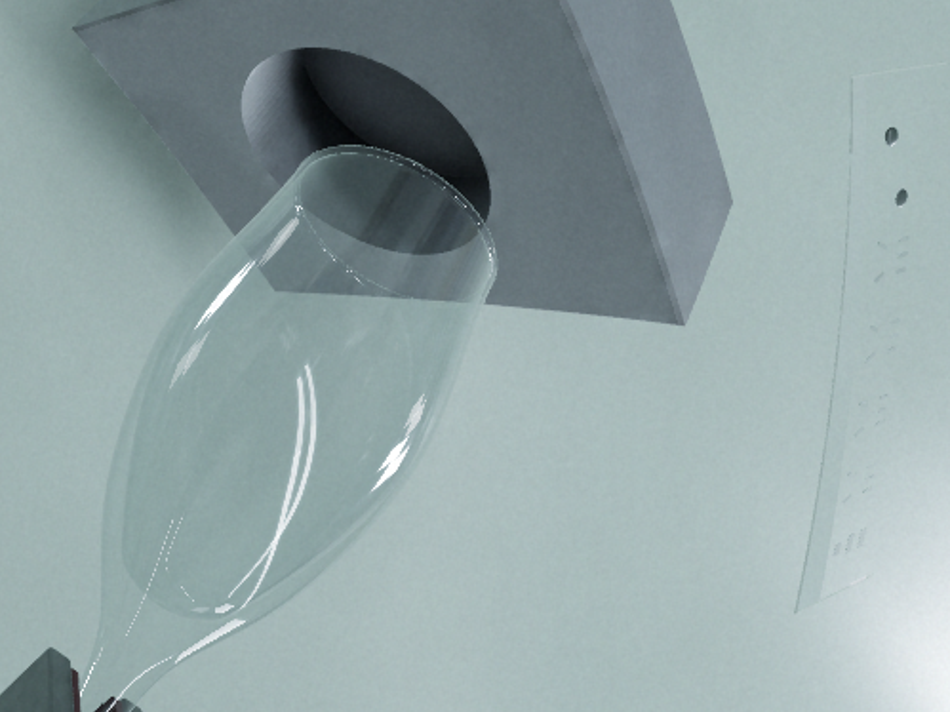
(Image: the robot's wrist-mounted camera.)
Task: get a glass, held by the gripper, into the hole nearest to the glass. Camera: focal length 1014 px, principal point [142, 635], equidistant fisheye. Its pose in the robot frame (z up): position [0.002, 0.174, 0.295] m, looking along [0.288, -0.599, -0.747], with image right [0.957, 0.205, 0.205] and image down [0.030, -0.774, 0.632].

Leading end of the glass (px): [394, 228]
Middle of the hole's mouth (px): [362, 157]
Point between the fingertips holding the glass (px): [66, 709]
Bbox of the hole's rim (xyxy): [241, 48, 489, 254]
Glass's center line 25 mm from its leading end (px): [343, 308]
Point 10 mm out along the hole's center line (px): [341, 186]
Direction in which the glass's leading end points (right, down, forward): [0.52, -0.84, 0.16]
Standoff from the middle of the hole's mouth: 6.4 mm
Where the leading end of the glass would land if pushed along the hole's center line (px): [406, 209]

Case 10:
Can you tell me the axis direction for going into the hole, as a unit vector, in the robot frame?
[0.53, 0.66, -0.54]

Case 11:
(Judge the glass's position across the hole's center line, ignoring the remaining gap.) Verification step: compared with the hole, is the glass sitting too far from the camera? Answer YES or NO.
YES

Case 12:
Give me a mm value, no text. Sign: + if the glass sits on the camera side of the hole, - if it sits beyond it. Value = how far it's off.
-7.1

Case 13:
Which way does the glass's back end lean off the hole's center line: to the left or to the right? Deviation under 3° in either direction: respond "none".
none

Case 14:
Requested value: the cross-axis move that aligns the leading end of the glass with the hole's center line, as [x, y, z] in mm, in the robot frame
[-13.1, 8.9, -1.9]
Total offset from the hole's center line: 16.0 mm
